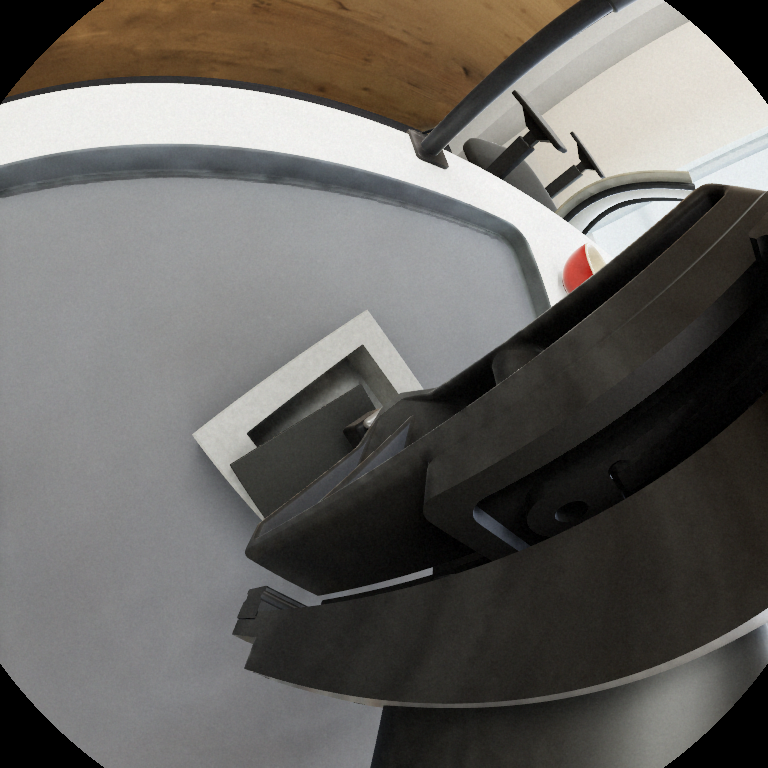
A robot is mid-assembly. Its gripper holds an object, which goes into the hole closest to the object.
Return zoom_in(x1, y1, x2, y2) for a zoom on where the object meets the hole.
zoom_in(160, 250, 630, 720)
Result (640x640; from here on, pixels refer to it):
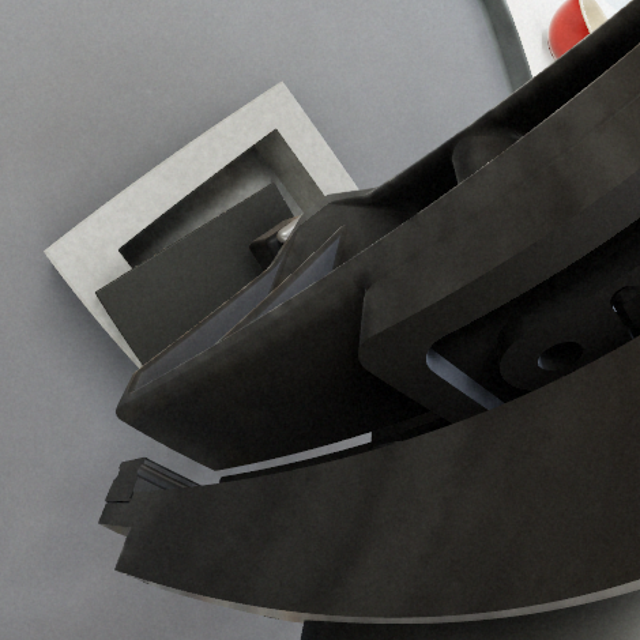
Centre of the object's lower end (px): (238, 312)
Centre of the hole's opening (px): (257, 254)
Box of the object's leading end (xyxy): [94, 182, 353, 447]
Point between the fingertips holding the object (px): (356, 238)
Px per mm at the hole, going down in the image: 2.9
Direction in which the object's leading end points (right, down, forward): [-0.51, 0.23, 0.83]
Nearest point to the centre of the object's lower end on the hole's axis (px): (261, 254)
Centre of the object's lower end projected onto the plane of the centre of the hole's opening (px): (234, 311)
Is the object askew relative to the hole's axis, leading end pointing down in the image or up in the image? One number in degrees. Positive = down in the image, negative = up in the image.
1
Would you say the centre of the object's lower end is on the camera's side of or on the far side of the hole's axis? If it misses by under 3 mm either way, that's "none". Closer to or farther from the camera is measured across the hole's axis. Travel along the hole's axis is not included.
Camera's side
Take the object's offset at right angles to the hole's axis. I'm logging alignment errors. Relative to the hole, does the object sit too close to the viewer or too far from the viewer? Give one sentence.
It sits too close to the viewer.
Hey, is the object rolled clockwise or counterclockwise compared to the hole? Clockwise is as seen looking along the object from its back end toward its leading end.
Clockwise
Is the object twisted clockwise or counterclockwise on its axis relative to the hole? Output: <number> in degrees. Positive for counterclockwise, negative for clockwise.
-8
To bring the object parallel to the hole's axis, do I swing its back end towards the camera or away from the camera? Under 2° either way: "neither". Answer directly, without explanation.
neither
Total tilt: 1°
